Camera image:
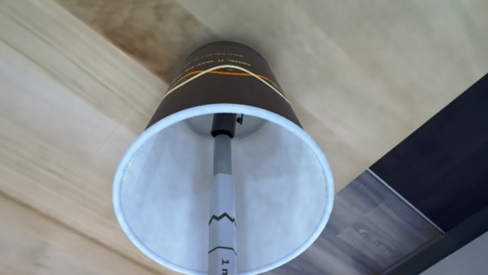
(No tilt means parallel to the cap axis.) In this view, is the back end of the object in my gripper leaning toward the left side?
No
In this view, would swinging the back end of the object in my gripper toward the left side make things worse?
No
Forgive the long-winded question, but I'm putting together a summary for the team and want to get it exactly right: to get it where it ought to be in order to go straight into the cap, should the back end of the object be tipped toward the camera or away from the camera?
Away
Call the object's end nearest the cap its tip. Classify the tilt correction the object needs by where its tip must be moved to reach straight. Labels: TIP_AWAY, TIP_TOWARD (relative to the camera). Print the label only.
TIP_TOWARD
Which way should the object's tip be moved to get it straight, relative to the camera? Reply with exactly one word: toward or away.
toward
